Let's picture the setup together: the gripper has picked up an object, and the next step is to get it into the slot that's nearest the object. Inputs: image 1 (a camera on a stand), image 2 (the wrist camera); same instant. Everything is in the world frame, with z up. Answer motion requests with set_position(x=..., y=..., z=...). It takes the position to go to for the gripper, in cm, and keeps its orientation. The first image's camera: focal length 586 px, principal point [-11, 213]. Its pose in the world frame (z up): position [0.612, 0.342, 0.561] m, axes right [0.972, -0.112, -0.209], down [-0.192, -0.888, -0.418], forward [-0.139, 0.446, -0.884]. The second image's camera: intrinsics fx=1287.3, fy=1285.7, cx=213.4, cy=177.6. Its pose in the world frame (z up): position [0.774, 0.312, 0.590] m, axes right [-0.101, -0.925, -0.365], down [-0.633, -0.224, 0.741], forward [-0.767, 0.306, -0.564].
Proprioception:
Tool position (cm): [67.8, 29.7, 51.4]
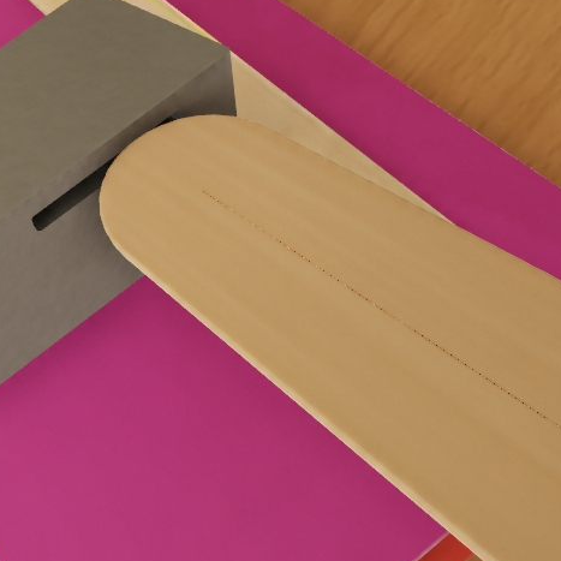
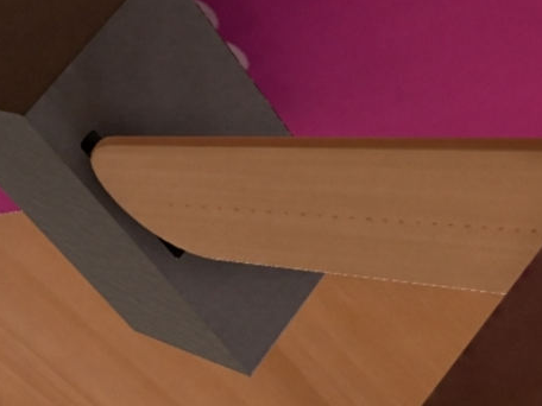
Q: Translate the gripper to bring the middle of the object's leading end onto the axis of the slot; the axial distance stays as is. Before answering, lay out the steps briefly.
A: Now at [67.8, 29.7, 51.4]
Move by [-0.3, -0.3, -0.3]
x: 67.8 - 0.3 = 67.5
y: 29.7 - 0.3 = 29.4
z: 51.4 - 0.3 = 51.1
So: set_position(x=67.5, y=29.4, z=51.1)
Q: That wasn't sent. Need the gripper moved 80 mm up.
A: set_position(x=67.8, y=29.7, z=59.4)
